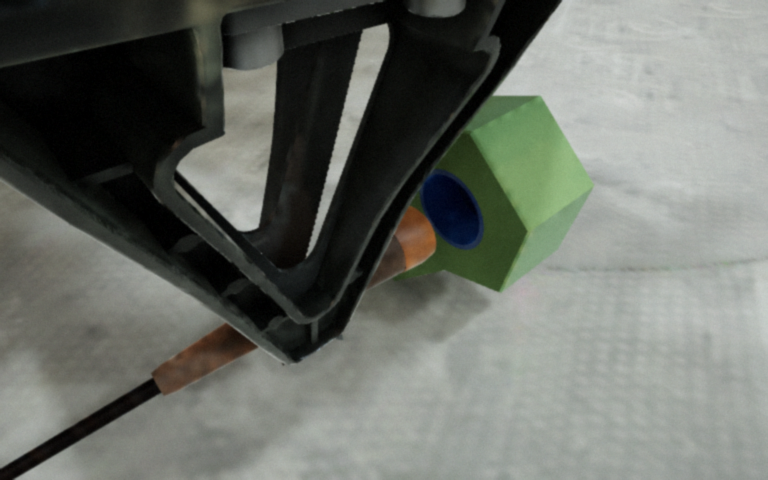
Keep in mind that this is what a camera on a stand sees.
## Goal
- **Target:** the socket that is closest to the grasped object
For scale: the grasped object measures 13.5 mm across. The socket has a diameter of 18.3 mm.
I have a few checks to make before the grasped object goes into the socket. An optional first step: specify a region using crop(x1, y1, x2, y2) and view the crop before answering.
crop(380, 150, 540, 310)
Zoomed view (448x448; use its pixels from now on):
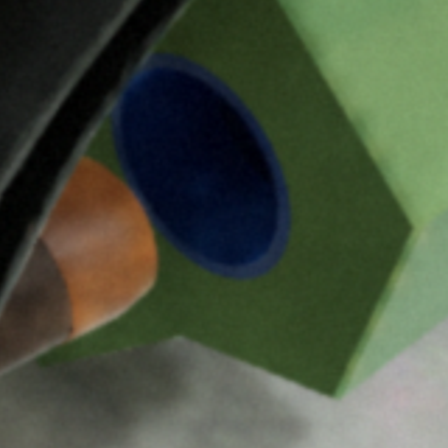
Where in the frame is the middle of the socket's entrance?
(195, 168)
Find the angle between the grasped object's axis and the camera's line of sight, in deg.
59
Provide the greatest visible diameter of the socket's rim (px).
220
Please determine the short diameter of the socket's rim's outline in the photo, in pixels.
126
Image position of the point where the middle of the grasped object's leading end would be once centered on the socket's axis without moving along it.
(128, 209)
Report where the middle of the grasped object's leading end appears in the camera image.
(119, 217)
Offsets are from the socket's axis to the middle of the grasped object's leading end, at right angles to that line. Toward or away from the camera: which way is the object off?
Away from the camera
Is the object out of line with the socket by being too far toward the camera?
No
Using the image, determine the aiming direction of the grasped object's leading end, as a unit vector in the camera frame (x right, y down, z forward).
[0.78, -0.45, 0.44]
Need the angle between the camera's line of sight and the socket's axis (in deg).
55
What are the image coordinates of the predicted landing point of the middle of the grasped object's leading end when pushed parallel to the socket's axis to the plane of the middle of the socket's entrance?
(185, 177)
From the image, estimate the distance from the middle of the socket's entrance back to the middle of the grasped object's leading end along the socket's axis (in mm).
8
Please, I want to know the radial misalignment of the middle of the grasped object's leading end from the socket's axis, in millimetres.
2
